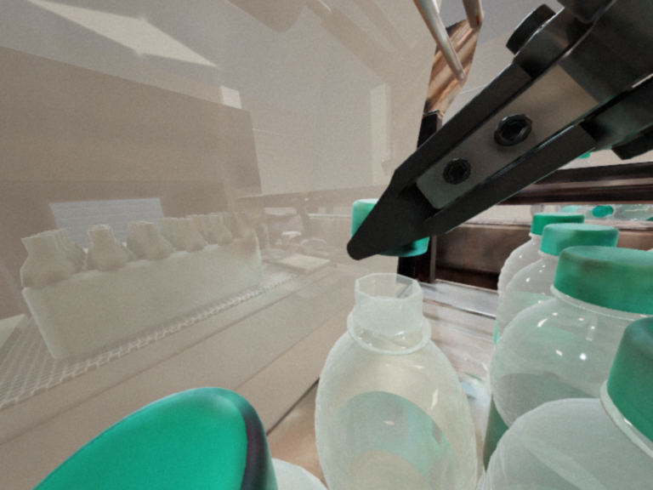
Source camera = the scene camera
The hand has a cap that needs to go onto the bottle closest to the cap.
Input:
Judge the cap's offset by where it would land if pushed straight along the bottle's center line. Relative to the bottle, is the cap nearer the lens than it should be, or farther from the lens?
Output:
Farther
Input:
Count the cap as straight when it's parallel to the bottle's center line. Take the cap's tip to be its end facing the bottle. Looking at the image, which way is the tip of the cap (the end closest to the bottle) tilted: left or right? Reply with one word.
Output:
left
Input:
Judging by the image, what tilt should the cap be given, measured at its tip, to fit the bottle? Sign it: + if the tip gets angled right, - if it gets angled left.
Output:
7°
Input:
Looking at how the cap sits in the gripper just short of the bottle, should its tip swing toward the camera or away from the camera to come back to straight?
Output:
Its tip should swing 2° toward the camera.
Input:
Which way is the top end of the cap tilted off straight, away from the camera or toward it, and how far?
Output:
Toward the camera, 2 degrees
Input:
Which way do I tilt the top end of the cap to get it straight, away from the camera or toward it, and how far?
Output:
Away from the camera, 2 degrees
